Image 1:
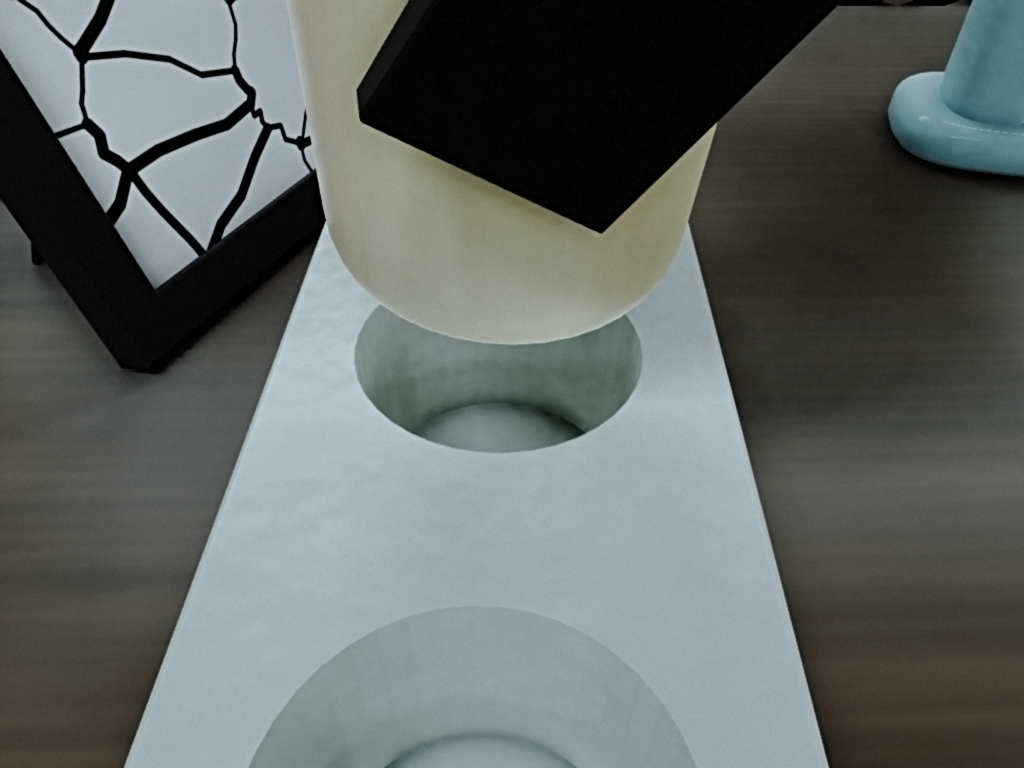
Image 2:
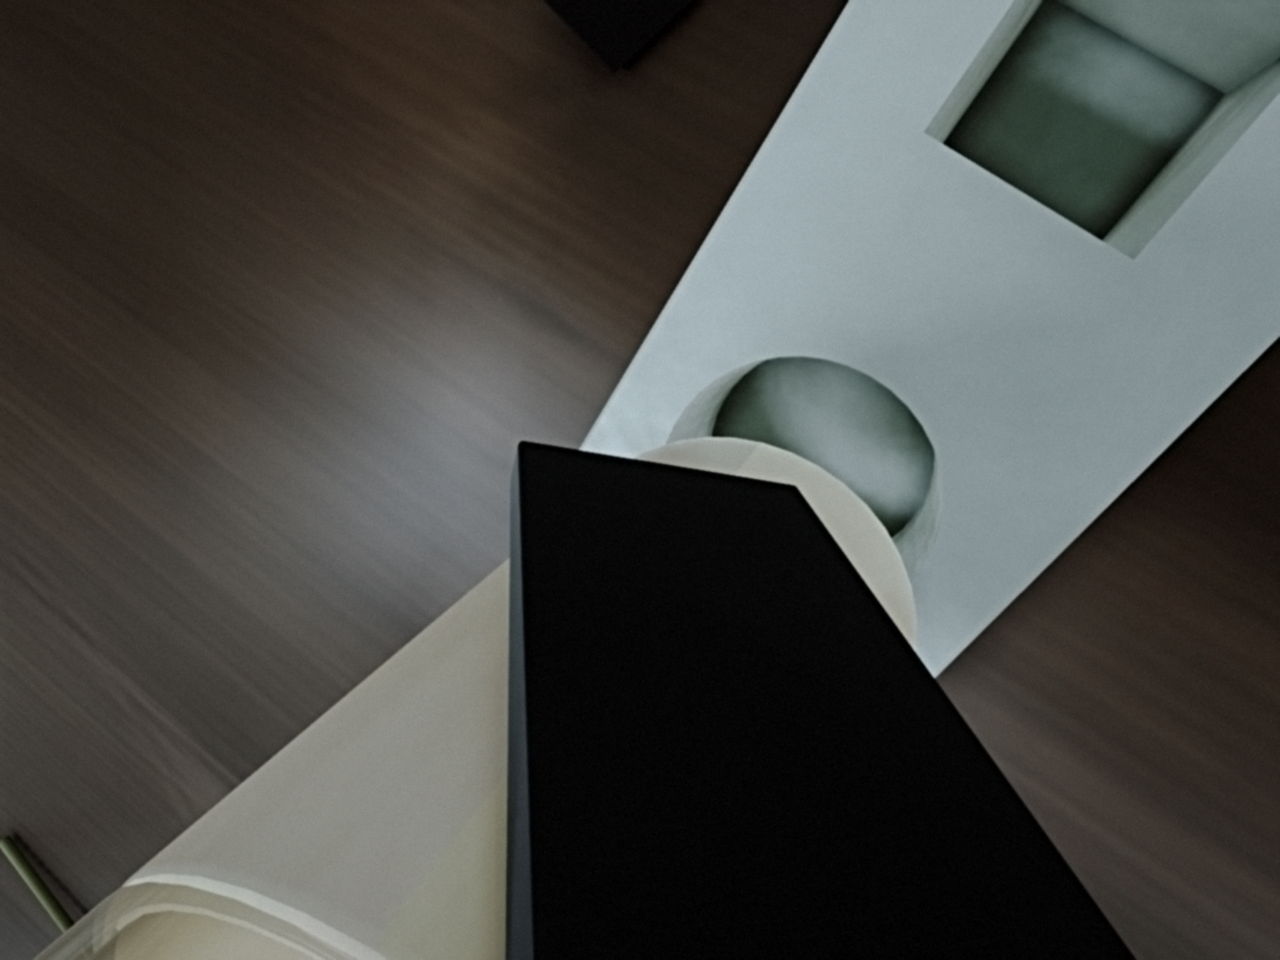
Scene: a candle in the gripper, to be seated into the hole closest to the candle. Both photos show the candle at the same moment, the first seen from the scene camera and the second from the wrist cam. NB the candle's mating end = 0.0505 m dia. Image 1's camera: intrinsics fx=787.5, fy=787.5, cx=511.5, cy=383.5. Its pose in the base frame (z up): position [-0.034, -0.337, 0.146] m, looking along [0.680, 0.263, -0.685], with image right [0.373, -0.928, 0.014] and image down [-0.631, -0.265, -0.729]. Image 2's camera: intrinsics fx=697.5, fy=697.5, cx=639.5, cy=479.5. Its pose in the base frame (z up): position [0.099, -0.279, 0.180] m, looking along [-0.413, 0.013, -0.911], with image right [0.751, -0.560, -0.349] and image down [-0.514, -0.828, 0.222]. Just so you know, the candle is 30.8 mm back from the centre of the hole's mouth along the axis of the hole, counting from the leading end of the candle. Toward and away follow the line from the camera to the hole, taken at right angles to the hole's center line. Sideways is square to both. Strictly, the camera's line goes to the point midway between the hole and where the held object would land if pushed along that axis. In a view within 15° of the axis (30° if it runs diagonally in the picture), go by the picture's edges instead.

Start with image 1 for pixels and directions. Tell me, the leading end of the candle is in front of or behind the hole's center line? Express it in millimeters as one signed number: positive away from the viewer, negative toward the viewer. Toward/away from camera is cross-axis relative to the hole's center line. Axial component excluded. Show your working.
Image 1: leading end at (505, 219), hole at (498, 345)
Image 2: leading end at (734, 593), hole at (790, 497)
Let g be the gap along the axis, d the offset away from image 1's camera, and s the offset to the right in image 1
s ≈ 0.9 mm
In image 1 it looks 18.5 mm out along the axis: 0.76 g + 0.65 d = 18.5
In image 2 it looks 16.3 mm out along the axis: 0.29 g - 0.96 d + 0.06 s = 16.3
Solving: g = 30.8 mm, d = -7.6 mm
Final answer: -7.6
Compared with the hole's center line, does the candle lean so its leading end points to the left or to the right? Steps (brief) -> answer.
Leading end at (505, 219)
10 mm back along its center line: (508, 162)
If it were straight, that would be at (505, 155)
The difference has a component of 2.7 px to the right
At about 7.34 px/mm, that's 2.7 / 7.34 = 0.4 mm
Its tail end leans asin(0.4 / 10) = 2° that way, so its leading end points to the left
Final answer: left
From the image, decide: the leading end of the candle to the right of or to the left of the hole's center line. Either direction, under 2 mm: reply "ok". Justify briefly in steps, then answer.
Leading end at (505, 219), hole at (498, 345)
Gap along the axis ≈ 30.8 mm
Pushed straight in, it lands at (503, 374)
Its miss has a component of 4.9 px to the right
Scale that way ≈ 5.68 px/mm
Offset = 4.9 / 5.68 = 0.9 mm
Final answer: ok
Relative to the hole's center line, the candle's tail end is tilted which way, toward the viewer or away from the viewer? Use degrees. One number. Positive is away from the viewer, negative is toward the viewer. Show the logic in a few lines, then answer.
Leading end at (505, 219)
10 mm back along its center line: (508, 162)
If it were straight, that would be at (505, 155)
The difference has a component of 5.8 px toward the viewer
At about 3.5 px/mm, that's 5.8 / 3.5 = 1.7 mm
Its tail end leans asin(1.7 / 10) = 10° that way, so its leading end points away from the viewer
Final answer: -10
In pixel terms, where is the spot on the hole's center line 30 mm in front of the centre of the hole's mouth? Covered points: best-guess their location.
(499, 197)
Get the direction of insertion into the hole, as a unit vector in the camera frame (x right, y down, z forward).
[-0.01, 0.73, 0.68]
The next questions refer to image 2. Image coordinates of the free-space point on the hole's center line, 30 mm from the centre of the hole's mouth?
(759, 548)
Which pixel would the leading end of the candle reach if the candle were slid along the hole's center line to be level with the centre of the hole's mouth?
(771, 532)
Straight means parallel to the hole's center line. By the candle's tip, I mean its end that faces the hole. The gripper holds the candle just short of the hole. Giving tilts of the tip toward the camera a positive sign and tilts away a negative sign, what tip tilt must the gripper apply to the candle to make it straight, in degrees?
-10°
